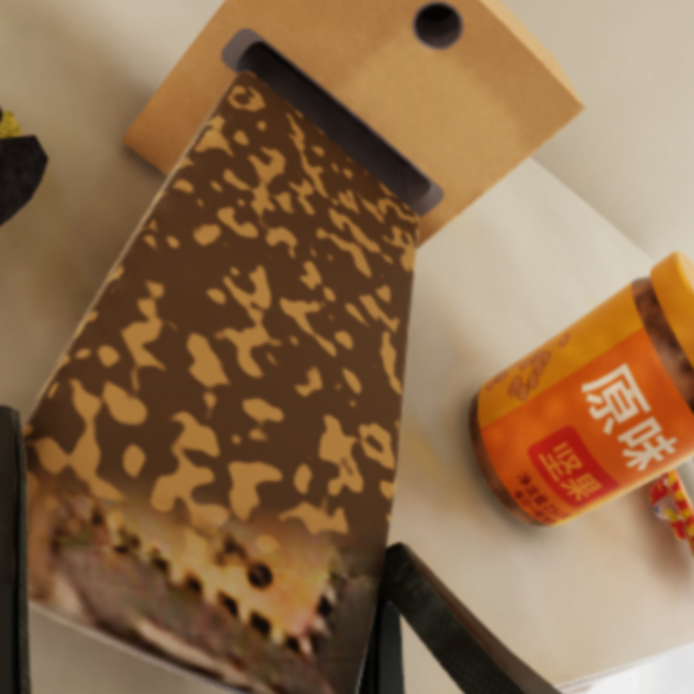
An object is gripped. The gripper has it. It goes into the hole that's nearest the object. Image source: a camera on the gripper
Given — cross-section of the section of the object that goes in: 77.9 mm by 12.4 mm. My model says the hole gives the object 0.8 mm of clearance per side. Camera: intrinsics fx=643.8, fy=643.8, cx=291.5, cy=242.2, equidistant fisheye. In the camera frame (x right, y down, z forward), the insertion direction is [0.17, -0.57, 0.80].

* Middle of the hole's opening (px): (336, 126)
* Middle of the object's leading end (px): (328, 152)
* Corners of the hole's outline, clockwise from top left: (256, 36), (435, 186), (407, 209), (231, 66)
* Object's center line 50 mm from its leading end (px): (298, 251)
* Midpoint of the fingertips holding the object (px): (218, 518)
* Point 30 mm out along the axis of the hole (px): (325, 169)
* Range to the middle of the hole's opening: 21.7 cm
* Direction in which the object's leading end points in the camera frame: [0.20, -0.63, 0.75]
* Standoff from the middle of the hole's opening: 11.9 mm
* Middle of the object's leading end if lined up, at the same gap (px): (332, 142)
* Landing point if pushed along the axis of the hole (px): (332, 136)

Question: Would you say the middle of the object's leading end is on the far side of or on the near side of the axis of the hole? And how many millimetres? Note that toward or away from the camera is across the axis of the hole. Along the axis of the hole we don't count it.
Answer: Far side, 4.2 mm

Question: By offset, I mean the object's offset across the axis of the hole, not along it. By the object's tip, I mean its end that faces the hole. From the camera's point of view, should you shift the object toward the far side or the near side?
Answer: The near side

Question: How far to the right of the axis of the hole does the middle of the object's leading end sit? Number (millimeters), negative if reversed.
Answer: -0.5

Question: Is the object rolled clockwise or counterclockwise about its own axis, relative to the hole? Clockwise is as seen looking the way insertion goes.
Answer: Clockwise

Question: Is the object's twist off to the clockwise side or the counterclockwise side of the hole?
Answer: clockwise

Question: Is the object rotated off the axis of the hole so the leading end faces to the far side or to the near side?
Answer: Near side

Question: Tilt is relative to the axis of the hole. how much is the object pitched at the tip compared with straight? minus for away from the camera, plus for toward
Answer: +4°

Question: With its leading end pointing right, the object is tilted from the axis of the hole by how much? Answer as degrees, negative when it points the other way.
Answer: 1
